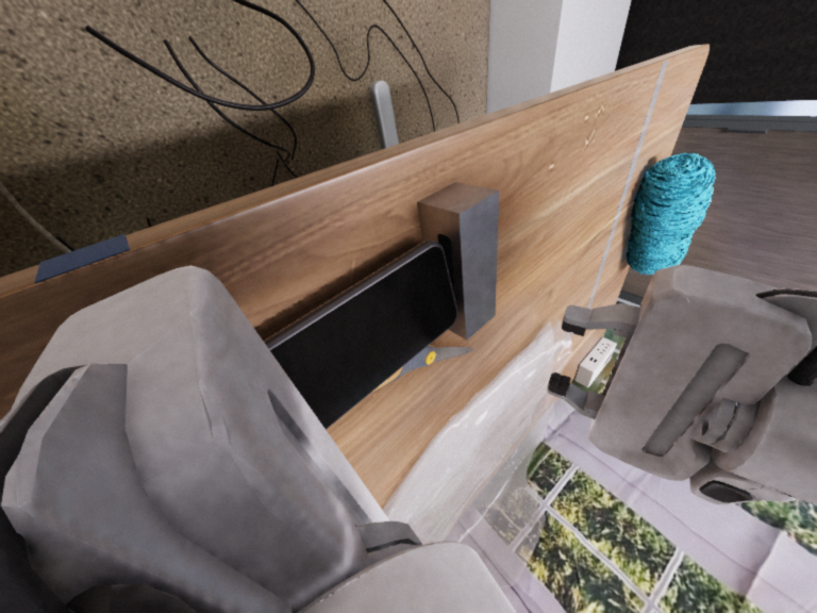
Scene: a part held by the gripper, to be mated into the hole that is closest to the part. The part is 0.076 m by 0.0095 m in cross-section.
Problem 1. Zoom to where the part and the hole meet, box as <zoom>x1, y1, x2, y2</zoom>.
<zoom>290, 200, 570, 480</zoom>
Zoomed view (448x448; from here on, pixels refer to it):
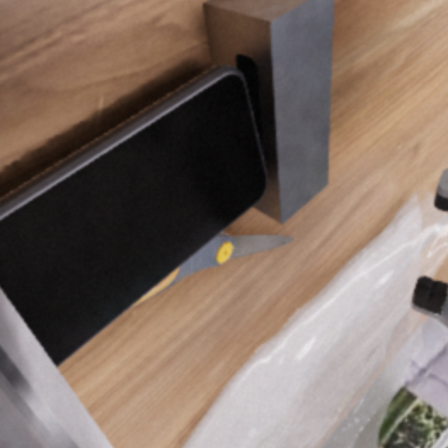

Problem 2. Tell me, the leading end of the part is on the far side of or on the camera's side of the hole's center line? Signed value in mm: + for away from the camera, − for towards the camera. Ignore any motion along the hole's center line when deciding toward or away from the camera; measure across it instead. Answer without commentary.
-3.3

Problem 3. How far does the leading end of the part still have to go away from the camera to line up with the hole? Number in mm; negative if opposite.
+3.3

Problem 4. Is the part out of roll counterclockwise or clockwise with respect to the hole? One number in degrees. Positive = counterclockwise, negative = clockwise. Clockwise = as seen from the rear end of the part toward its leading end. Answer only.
+9

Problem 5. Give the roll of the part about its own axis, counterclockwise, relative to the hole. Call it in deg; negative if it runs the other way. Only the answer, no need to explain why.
+9
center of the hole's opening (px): (252, 128)
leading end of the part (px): (252, 128)
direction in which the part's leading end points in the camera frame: [0.74, -0.53, 0.42]
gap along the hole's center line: 1.9 mm
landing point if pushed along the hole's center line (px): (255, 126)
